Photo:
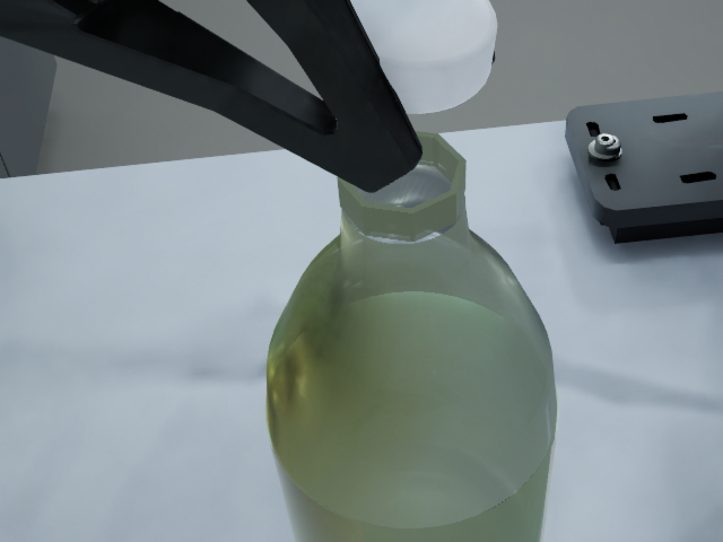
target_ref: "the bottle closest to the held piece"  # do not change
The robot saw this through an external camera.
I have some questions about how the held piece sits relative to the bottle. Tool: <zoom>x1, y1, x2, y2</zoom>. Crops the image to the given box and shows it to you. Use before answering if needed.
<zoom>260, 0, 560, 300</zoom>
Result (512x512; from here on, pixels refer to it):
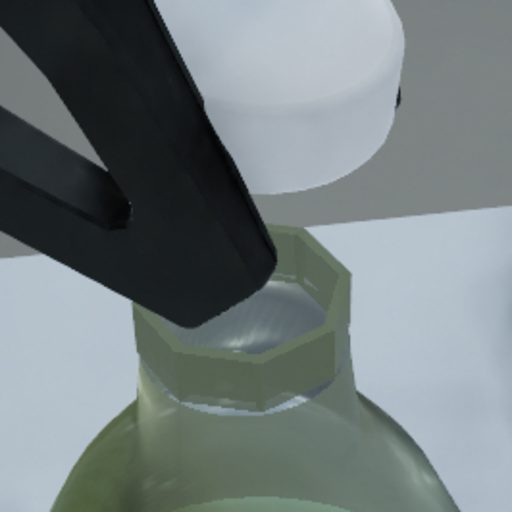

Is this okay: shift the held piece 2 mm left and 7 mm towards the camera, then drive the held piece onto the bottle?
No. Tilt the held piece's tail end 5.5° left and 2.6° away from the camera, pivoting on its leading end. Then make that move, and guide it straight on.
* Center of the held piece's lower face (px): [252, 107]
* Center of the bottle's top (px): [242, 287]
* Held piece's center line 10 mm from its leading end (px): [259, 33]
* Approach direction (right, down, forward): [0.06, 0.68, 0.73]
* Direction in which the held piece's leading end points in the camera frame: [-0.03, 0.65, 0.76]
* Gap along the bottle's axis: 20 mm
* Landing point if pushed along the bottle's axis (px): [257, 246]
